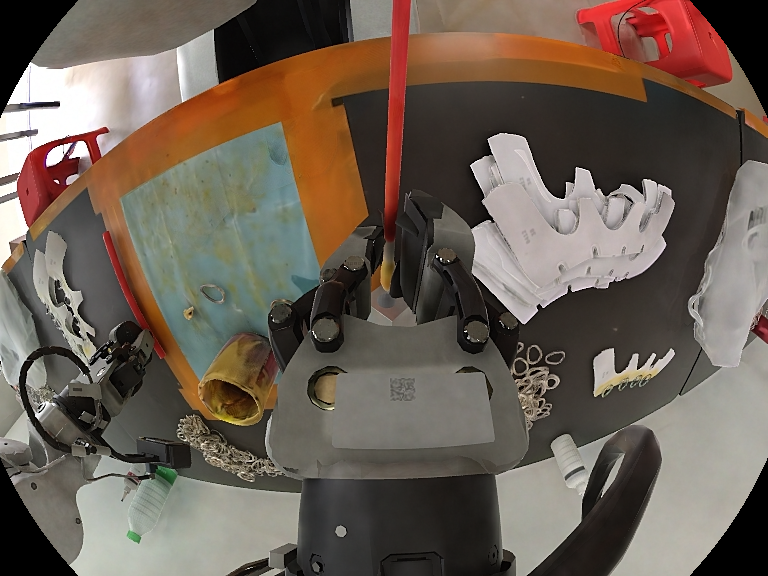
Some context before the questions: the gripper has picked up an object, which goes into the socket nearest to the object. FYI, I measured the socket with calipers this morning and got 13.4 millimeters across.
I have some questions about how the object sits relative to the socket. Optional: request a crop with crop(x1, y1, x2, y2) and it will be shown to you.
crop(340, 230, 440, 330)
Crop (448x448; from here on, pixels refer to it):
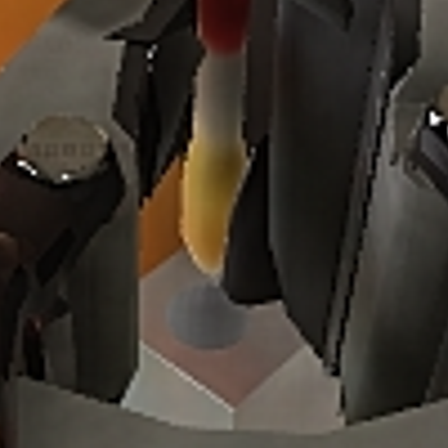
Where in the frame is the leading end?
(211, 274)
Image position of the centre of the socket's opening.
(208, 316)
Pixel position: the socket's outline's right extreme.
(252, 318)
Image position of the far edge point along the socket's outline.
(210, 284)
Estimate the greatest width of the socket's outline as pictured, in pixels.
87 px
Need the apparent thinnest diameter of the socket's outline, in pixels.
65 px
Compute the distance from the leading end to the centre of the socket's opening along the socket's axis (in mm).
5.8 mm
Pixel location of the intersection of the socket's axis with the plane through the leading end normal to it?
(209, 291)
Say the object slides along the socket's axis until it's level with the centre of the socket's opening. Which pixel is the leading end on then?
(210, 300)
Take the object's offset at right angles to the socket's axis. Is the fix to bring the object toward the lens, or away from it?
Toward the lens, 3.4 mm.
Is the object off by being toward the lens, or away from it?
Away from the lens, 3.4 mm.
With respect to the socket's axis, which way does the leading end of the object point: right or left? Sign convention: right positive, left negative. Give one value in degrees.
-1
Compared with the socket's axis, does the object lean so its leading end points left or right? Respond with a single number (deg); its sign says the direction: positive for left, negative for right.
+1
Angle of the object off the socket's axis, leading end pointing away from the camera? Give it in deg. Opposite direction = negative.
+6
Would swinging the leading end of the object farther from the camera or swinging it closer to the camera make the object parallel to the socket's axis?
closer
